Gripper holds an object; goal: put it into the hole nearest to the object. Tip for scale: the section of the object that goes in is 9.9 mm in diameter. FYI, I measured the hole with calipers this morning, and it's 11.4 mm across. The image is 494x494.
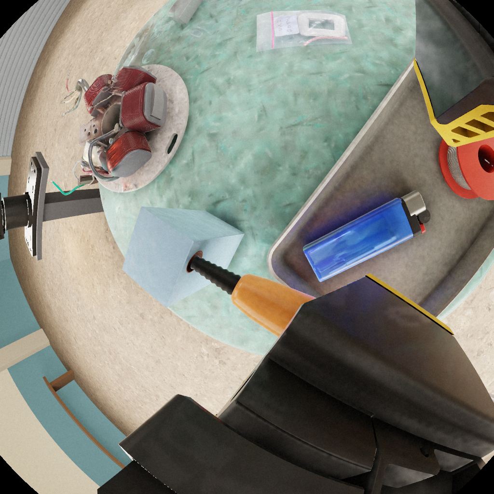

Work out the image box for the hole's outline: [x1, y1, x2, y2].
[186, 251, 202, 272]

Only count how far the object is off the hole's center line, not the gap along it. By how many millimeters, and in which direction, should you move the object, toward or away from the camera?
3.4 mm away from the camera

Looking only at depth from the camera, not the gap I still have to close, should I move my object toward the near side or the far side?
Toward the far side.

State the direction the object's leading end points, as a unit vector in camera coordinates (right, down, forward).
[-0.87, -0.45, 0.20]

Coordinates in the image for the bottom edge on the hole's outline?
(188, 271)

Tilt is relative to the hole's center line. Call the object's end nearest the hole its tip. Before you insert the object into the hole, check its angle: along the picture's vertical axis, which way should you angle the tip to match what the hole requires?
Up

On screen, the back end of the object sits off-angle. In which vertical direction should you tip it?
Down

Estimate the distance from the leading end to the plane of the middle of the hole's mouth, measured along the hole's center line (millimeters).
1.1

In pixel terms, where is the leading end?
(194, 261)

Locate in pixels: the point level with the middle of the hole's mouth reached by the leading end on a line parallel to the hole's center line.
(192, 260)

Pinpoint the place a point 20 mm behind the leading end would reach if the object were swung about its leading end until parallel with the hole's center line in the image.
(229, 285)

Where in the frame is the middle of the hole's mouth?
(194, 261)

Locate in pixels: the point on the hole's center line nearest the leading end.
(196, 263)

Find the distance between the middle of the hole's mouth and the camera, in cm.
10.7 cm

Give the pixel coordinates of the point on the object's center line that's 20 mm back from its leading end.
(230, 283)
